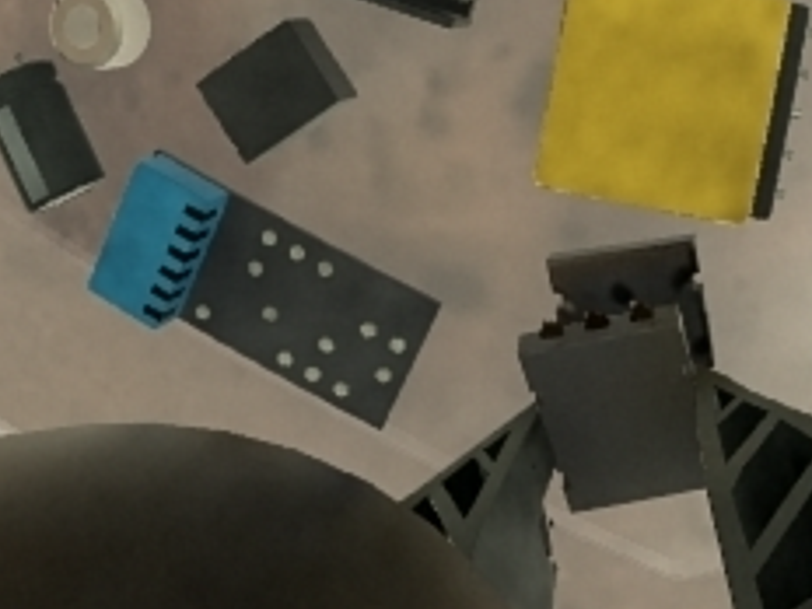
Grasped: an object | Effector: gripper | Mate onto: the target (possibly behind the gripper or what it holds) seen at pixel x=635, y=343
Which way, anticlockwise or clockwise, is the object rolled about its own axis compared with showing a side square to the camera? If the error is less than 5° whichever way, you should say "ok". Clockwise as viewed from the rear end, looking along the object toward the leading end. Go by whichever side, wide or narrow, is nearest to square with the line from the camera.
Anticlockwise

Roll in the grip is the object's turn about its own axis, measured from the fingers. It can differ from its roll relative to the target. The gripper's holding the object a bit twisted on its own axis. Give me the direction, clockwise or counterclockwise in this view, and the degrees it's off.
Clockwise, 2°

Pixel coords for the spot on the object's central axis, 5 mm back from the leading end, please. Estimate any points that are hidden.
(622, 424)

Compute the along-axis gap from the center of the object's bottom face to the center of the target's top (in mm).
9

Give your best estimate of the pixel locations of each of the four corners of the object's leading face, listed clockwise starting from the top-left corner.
(519, 333), (677, 301), (719, 463), (571, 491)

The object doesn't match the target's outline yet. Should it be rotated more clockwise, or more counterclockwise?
It should be rotated more clockwise.

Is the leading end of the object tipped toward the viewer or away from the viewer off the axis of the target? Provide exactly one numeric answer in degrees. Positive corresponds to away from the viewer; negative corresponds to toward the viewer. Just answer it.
-14

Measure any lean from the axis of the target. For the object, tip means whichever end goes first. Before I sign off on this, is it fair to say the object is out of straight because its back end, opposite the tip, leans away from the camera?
Yes

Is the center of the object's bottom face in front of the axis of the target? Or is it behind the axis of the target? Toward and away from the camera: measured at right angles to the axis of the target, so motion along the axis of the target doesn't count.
Behind

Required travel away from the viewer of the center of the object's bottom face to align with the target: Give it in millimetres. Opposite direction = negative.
-5

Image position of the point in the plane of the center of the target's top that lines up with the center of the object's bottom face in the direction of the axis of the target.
(627, 381)

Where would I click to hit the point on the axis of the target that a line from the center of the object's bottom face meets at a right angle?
(630, 362)

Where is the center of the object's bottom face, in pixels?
(622, 401)
